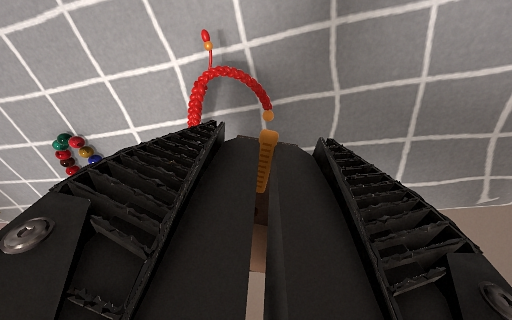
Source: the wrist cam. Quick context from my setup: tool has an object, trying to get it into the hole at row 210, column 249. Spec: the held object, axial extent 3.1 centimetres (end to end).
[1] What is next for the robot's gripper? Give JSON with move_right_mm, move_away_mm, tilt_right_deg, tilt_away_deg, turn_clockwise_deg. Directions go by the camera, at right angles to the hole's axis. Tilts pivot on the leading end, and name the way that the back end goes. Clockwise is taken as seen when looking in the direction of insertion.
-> {"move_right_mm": -2.1, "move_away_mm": -10.2, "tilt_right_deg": -4, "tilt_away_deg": 0, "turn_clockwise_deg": 0}
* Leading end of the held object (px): (256,190)
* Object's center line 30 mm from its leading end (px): (270,131)
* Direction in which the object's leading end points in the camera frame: [-0.17, 0.83, 0.53]
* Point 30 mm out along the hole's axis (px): (256,149)
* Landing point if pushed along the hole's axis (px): (256,195)
